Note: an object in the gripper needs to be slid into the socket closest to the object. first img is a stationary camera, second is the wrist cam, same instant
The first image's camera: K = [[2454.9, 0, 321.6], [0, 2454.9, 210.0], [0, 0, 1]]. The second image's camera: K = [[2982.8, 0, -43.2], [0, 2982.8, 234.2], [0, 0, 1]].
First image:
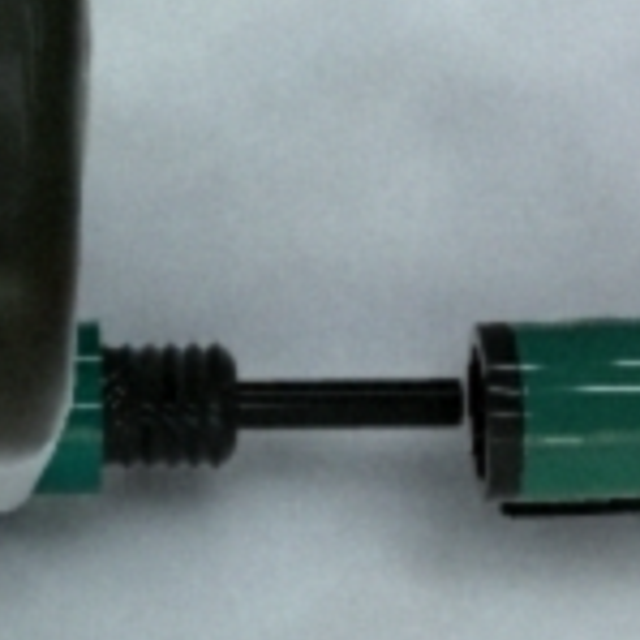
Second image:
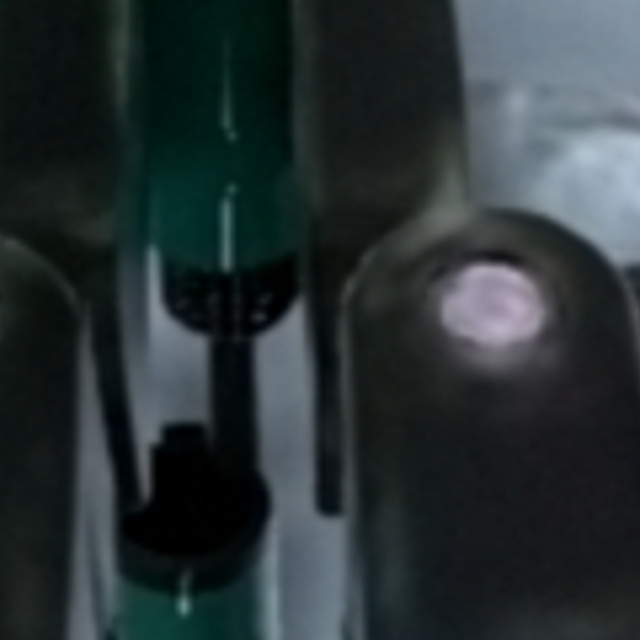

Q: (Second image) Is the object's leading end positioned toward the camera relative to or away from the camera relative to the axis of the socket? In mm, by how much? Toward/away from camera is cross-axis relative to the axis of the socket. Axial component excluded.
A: away, 3 mm
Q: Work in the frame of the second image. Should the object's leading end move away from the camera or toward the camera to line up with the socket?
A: toward
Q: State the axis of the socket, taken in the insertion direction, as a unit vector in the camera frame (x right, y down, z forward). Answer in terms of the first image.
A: [1.00, -0.05, 0.06]
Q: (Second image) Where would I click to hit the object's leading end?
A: (236, 459)
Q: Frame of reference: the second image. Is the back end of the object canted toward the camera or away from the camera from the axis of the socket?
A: toward
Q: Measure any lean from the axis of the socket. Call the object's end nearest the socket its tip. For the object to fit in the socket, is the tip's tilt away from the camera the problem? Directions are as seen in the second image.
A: Yes
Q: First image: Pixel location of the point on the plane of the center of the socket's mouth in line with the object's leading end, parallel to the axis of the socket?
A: (469, 402)
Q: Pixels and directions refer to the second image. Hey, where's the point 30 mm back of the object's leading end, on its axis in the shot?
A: (220, 109)
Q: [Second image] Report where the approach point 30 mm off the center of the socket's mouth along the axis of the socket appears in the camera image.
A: (161, 131)
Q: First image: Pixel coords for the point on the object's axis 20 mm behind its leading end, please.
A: (148, 406)
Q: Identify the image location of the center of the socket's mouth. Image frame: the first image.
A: (478, 413)
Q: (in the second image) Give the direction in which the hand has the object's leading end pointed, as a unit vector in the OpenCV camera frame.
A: [0.10, 0.70, 0.71]
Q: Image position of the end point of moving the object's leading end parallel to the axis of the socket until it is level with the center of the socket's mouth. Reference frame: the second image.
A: (237, 466)
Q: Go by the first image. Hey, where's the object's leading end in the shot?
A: (459, 403)
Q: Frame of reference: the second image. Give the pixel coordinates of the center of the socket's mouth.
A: (182, 503)
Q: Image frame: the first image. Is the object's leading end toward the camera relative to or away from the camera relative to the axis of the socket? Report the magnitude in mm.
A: away, 5 mm
